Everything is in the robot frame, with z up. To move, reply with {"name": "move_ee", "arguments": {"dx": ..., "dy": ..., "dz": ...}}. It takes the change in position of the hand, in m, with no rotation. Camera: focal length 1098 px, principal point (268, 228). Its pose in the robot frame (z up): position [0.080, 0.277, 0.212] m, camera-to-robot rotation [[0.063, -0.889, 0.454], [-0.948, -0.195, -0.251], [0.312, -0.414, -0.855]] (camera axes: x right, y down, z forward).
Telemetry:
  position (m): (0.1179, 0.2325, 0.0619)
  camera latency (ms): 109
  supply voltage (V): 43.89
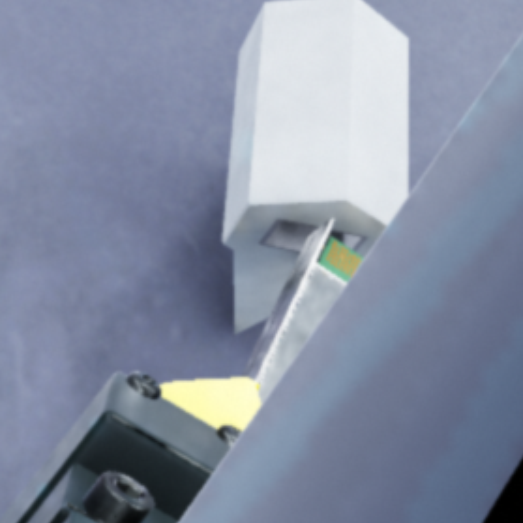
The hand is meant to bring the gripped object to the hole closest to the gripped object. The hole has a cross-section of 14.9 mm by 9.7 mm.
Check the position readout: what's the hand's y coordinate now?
0.2325
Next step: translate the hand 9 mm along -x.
{"name": "move_ee", "arguments": {"dx": -0.0090, "dy": 0.0000, "dz": 0.0000}}
